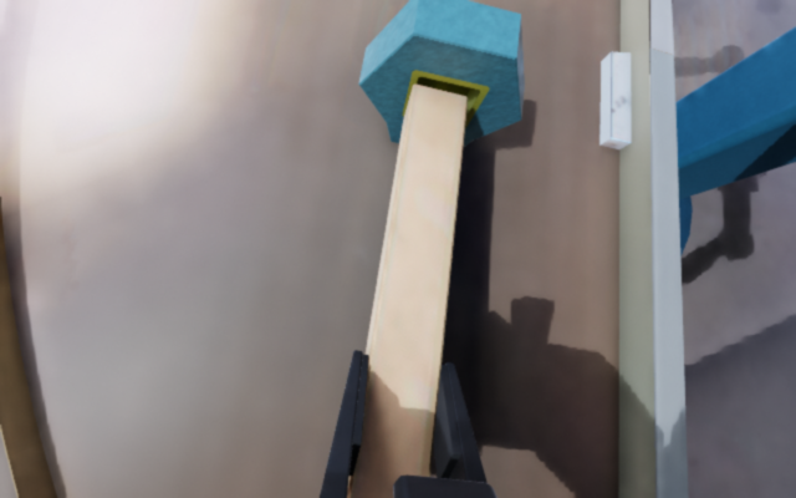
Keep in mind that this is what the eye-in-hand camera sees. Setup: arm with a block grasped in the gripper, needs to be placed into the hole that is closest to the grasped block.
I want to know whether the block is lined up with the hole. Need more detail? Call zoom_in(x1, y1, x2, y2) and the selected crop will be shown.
zoom_in(280, 20, 570, 310)
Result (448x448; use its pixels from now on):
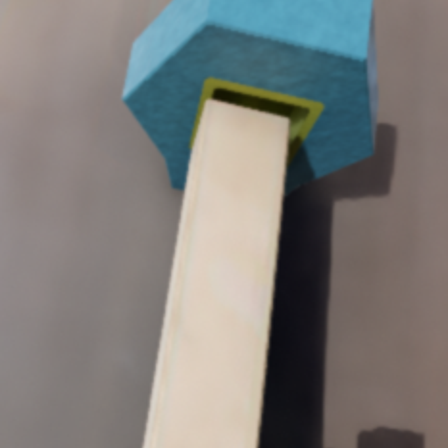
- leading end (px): [238, 137]
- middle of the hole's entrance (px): [250, 128]
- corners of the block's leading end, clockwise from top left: [206, 96], [292, 117], [264, 171], [190, 154]
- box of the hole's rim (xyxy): [198, 86, 311, 163]
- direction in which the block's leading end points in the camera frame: [0.14, -0.95, 0.28]
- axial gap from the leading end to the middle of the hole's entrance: 4 mm
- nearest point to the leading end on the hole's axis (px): [249, 138]
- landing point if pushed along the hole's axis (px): [239, 127]
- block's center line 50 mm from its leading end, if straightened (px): [221, 251]
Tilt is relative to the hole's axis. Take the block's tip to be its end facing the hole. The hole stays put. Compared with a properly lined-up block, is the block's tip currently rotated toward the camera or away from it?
The tip is rotated 5° away from the camera.
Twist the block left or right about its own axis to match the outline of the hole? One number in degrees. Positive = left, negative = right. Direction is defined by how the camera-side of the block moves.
1
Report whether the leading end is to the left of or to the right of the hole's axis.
left
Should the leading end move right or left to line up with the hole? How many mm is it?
right, 5 mm
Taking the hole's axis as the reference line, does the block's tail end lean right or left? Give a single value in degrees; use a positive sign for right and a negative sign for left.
1
